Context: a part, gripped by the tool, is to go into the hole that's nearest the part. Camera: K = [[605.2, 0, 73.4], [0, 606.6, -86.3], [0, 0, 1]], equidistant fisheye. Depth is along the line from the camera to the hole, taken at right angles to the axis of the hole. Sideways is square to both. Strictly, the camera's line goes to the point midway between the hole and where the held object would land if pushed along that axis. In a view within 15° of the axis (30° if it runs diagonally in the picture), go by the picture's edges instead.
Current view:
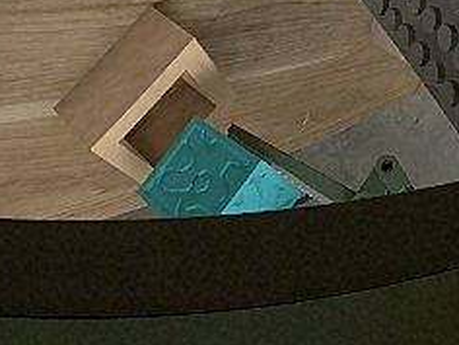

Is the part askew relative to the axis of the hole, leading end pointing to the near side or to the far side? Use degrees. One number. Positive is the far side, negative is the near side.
12
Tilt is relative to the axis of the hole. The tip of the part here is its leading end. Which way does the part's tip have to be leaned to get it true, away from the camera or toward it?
Toward
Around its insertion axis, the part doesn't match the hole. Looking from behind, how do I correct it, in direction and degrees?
Clockwise by 4°
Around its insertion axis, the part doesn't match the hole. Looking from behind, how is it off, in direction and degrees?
Counter-clockwise by 4°
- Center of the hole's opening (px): [171, 123]
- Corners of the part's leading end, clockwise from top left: [195, 115], [240, 149], [186, 219], [135, 192]
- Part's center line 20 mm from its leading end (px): [214, 188]
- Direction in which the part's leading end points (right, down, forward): [-0.46, -0.17, 0.87]
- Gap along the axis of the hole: 28.0 mm
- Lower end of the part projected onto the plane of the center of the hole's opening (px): [158, 140]
